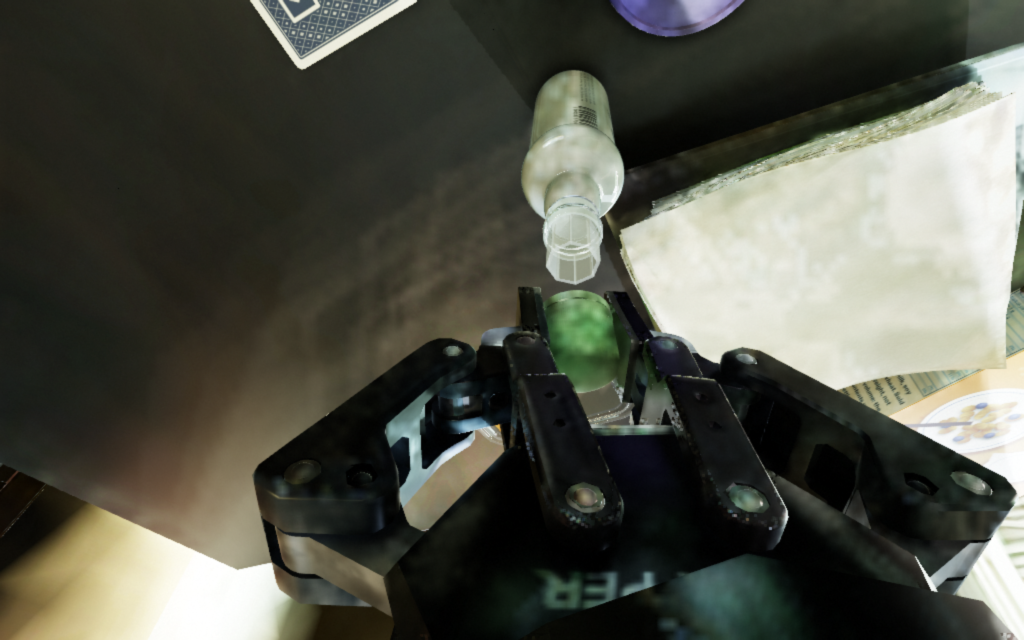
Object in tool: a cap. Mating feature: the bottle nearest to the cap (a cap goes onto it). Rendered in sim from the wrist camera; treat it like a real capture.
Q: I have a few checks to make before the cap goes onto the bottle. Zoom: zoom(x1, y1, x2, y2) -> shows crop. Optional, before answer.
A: zoom(470, 160, 710, 400)
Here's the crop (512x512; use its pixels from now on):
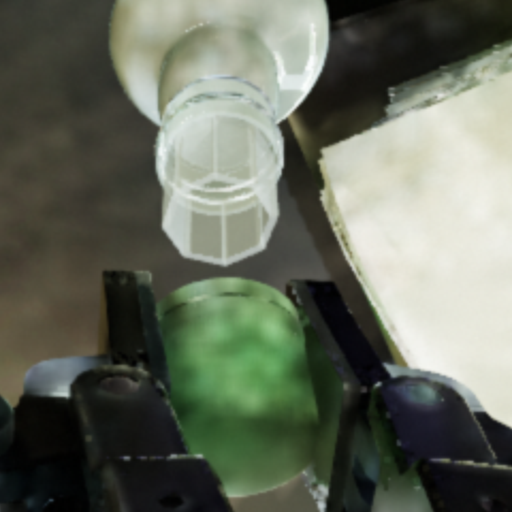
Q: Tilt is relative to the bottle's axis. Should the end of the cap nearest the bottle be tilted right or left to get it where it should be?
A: right
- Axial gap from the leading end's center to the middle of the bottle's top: 31 mm
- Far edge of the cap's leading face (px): [220, 384]
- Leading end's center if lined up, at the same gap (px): [220, 340]
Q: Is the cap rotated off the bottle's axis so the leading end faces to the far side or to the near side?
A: Near side
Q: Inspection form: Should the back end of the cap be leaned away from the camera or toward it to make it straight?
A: The back end should be leaned 5° toward the camera.
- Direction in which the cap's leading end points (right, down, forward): [-0.01, -0.74, 0.67]
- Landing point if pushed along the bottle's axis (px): [219, 213]
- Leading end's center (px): [220, 333]
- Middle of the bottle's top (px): [219, 221]
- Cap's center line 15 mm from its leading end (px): [229, 408]
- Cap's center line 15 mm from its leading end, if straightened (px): [220, 403]
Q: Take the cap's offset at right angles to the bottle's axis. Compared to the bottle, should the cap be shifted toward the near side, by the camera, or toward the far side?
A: Toward the far side, 2 mm.
